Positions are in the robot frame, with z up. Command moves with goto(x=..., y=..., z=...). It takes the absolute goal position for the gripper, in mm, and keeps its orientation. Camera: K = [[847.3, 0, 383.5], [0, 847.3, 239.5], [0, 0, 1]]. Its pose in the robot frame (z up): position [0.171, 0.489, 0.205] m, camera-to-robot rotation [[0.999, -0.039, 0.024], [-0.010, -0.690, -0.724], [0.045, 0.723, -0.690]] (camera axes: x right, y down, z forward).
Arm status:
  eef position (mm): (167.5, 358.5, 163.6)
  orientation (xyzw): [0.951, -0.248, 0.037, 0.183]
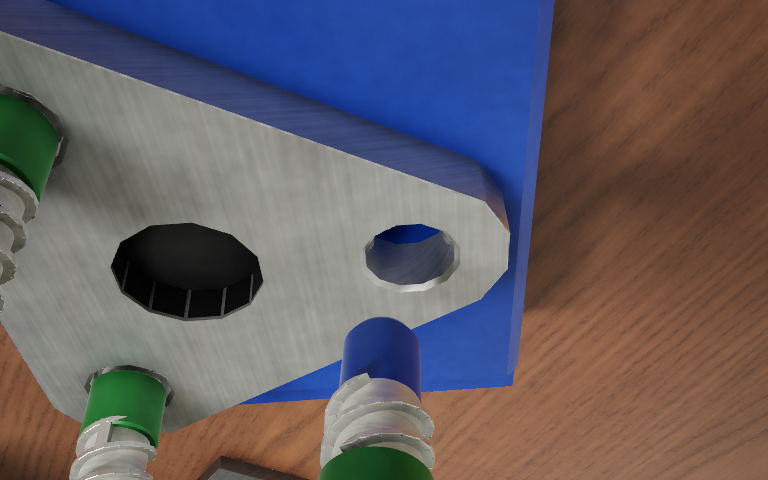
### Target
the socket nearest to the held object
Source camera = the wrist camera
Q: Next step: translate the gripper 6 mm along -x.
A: goto(x=161.5, y=358.5, z=163.6)

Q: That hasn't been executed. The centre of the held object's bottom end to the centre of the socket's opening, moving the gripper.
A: goto(x=175.2, y=354.3, z=137.4)
